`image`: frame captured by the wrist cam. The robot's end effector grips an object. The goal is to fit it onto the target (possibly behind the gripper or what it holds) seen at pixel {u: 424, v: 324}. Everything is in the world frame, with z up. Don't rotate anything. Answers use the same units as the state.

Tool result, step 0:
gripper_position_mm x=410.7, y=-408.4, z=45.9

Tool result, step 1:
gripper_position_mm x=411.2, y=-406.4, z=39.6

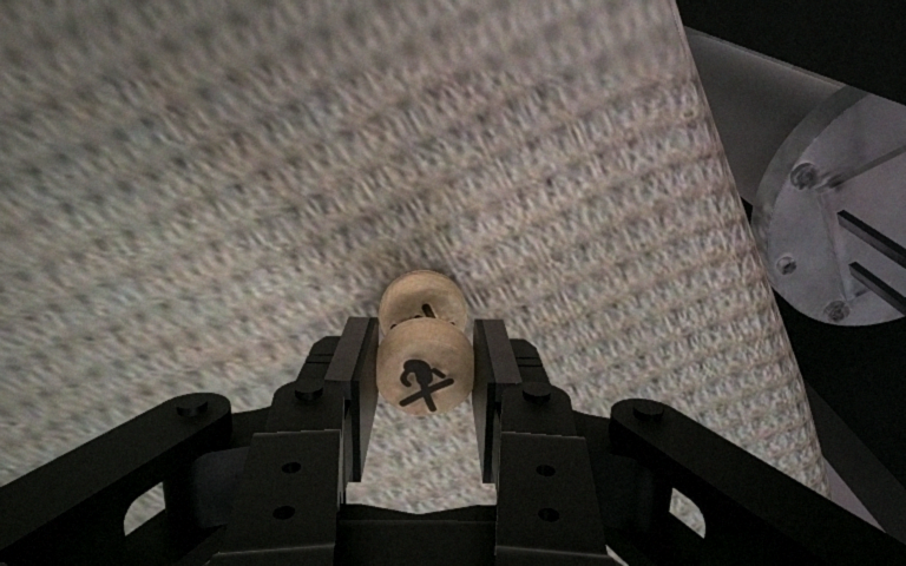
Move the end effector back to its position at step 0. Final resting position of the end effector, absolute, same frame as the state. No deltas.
x=410.7, y=-408.4, z=45.9

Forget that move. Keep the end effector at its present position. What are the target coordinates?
x=411.2, y=-406.4, z=39.6

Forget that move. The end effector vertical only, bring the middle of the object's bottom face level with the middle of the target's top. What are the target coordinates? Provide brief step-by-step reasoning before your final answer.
Now at x=411.2, y=-406.4, z=39.6
Move by x=0.0, y=0.0, z=-18.8
x: 411.2 + 0.0 = 411.2
y: -406.4 + 0.0 = -406.4
z: 39.6 - 18.8 = 20.8
Answer: x=411.2, y=-406.4, z=20.8
